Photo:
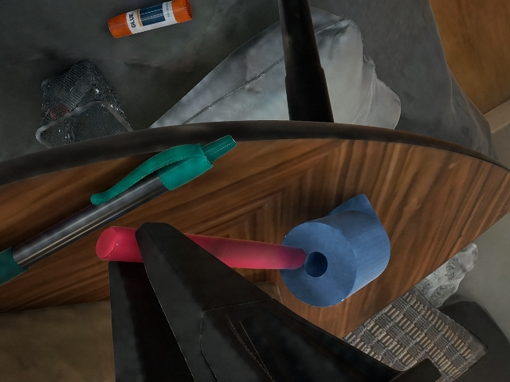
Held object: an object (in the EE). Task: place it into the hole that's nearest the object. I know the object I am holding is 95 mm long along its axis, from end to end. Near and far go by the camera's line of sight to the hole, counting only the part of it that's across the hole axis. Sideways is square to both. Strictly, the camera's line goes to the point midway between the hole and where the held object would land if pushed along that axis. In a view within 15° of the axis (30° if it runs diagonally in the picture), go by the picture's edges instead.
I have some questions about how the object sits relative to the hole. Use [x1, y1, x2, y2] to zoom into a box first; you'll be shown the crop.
[230, 210, 350, 330]
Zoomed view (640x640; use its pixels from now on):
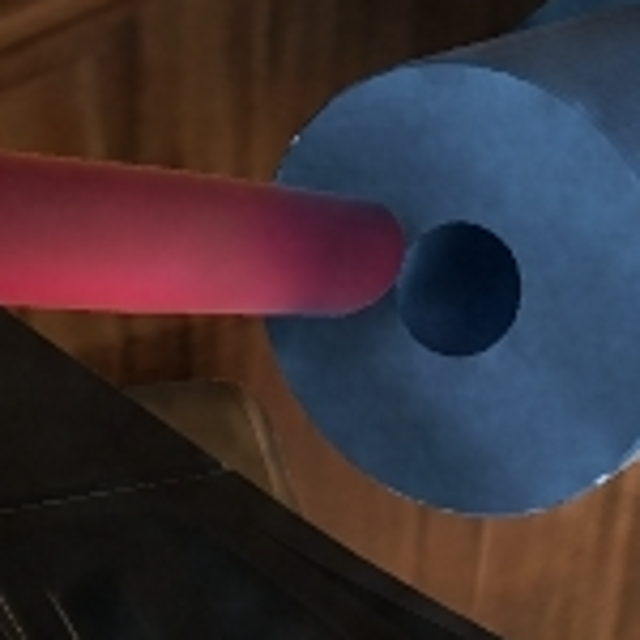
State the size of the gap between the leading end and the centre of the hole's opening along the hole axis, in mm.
1.7
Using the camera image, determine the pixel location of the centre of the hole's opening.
(457,289)
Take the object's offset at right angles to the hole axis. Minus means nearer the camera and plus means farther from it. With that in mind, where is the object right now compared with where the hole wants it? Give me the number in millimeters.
+4.8 mm
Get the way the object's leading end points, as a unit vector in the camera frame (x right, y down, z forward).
[0.60, 0.15, 0.79]
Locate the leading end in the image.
(369,253)
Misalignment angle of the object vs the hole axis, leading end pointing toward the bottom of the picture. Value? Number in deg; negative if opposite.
14
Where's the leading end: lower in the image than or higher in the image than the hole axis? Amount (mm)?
5.1 mm higher
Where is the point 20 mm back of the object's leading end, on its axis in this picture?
(219,240)
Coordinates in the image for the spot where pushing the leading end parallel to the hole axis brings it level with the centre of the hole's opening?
(379,249)
